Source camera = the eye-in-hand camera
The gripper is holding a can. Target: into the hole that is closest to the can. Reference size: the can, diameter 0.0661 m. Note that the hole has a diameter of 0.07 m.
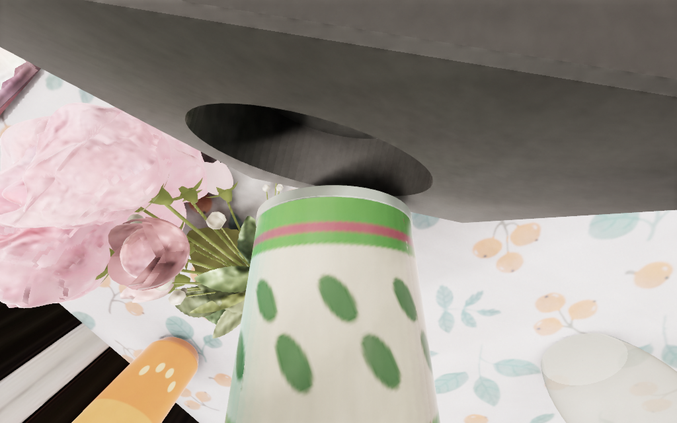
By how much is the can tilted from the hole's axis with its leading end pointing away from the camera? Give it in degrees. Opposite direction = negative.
22

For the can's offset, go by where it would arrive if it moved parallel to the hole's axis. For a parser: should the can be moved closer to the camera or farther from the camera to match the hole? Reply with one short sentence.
It should be moved closer to the camera.

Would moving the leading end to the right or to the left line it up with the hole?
Left

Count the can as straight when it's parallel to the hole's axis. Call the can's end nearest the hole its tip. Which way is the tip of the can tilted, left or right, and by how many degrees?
Left, 10 degrees

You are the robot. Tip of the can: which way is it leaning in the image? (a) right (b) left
b

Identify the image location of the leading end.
(334, 223)

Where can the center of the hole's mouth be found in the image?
(315, 167)

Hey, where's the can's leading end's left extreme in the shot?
(258, 219)

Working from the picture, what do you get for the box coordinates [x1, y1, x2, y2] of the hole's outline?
[185, 103, 432, 196]

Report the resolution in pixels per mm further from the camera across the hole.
0.8

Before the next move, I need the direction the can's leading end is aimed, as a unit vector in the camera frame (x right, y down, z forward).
[0.00, -0.91, 0.42]

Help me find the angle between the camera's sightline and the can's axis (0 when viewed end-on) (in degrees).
68

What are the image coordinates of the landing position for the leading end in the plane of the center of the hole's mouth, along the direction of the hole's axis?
(342, 190)
